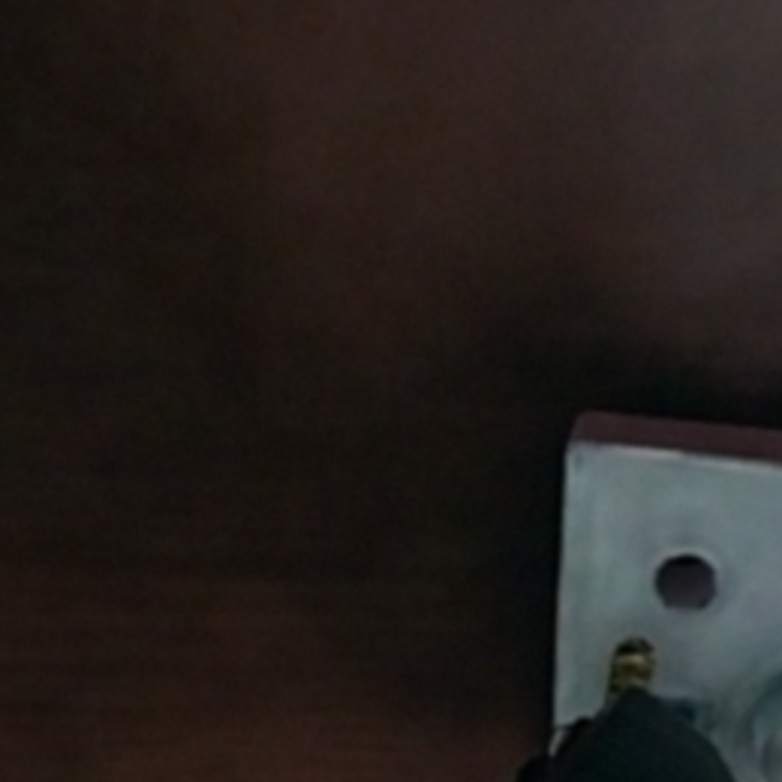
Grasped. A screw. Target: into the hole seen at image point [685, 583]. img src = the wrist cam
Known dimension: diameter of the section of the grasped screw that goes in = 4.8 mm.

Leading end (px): (634, 649)
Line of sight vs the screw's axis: 35°
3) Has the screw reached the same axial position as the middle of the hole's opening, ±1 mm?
Yes
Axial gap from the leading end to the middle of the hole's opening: 1 mm
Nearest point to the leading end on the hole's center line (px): (685, 586)
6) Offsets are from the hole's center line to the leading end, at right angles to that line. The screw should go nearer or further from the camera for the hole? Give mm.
Nearer, 8 mm.
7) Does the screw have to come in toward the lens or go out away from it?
in
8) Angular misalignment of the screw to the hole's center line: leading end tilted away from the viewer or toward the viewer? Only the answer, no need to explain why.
Toward
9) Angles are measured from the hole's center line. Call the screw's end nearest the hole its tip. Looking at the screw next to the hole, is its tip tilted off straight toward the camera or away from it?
Its tip is tilted off toward the camera.
